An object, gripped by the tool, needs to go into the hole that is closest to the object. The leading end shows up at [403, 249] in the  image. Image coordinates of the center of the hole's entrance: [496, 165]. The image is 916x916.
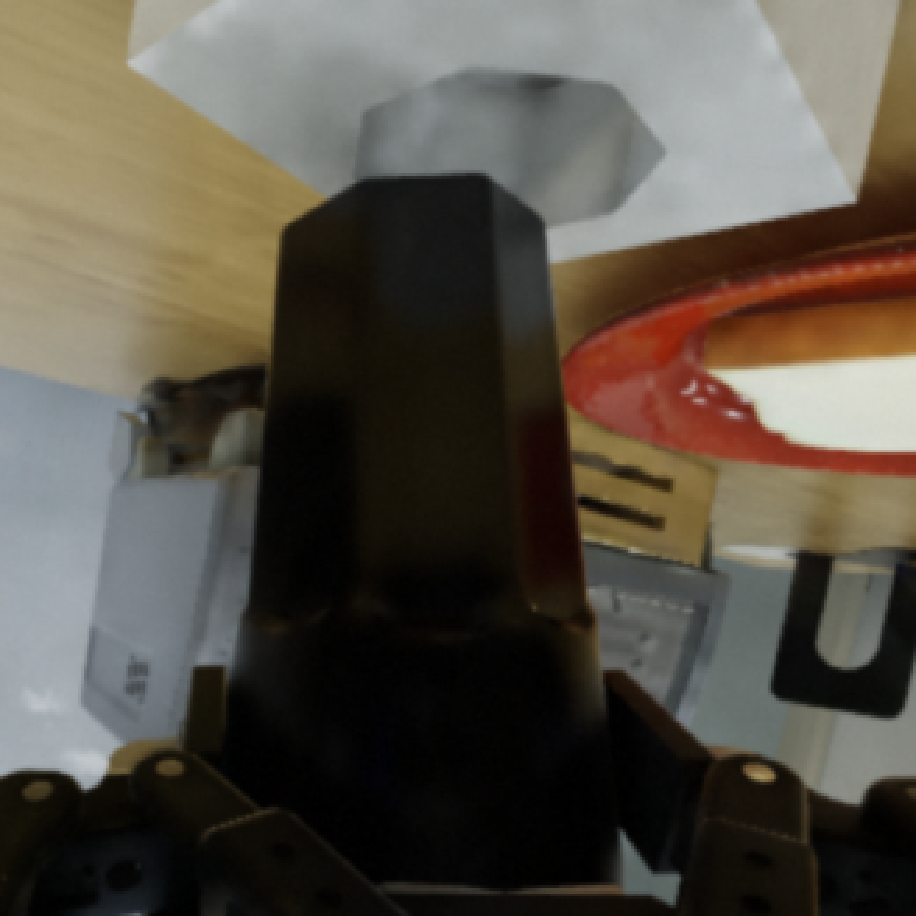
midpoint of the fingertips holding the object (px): [396, 690]
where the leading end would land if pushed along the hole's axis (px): [418, 161]
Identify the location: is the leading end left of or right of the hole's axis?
left
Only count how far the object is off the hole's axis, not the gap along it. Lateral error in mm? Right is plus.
-15.1 mm
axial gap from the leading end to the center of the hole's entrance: 17.4 mm
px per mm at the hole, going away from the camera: 2.8
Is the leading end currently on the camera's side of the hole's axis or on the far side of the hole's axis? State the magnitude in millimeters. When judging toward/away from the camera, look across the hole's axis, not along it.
far side, 0.5 mm
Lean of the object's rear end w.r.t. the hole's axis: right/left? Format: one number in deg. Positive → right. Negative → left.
10
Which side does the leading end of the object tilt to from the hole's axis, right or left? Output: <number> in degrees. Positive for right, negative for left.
-10
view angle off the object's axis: 61°
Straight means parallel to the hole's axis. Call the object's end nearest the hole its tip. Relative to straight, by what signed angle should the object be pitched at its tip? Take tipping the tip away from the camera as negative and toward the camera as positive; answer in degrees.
+5°
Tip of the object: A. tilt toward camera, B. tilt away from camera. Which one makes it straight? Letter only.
A
